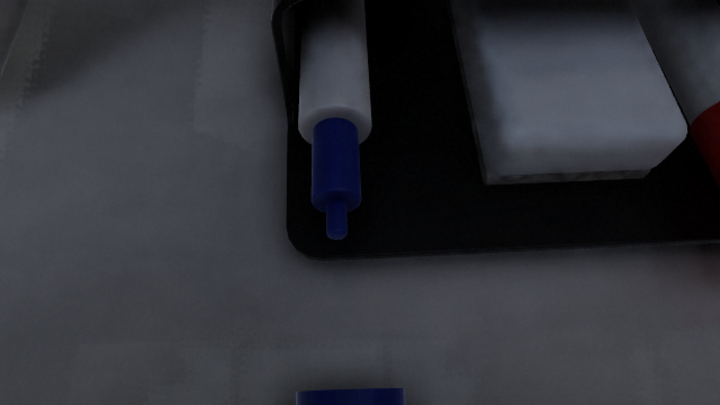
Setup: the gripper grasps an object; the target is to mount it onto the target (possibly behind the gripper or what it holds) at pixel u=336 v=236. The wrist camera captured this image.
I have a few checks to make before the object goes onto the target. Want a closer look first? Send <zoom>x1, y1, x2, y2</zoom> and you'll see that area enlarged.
<zoom>180, 105, 480, 405</zoom>
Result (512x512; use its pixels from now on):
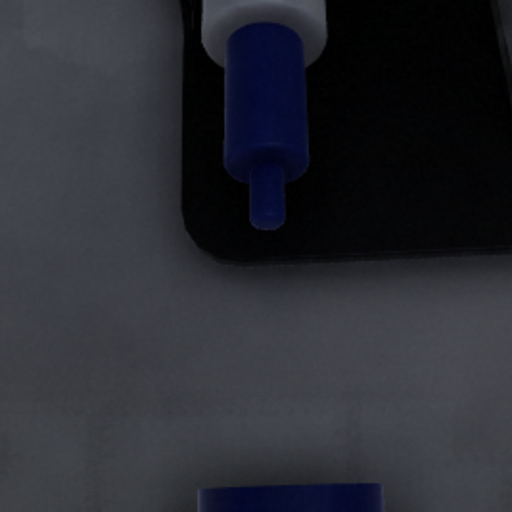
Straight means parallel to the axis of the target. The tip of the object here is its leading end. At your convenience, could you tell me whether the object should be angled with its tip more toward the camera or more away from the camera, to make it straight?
Away
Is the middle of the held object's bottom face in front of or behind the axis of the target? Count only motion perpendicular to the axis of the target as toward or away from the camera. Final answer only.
in front
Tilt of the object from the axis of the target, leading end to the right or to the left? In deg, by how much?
right, 1.3 degrees
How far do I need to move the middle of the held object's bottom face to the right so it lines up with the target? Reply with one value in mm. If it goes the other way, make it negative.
-1.5
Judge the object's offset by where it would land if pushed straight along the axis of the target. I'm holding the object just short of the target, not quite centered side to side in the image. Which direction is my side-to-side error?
Rightward.
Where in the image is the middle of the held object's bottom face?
(290, 486)
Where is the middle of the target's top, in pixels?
(267, 225)
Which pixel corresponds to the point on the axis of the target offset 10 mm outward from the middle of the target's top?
(270, 302)
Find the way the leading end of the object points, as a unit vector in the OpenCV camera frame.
[-0.03, -0.92, 0.38]
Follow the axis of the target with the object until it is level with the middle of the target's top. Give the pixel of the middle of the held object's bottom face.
(279, 216)
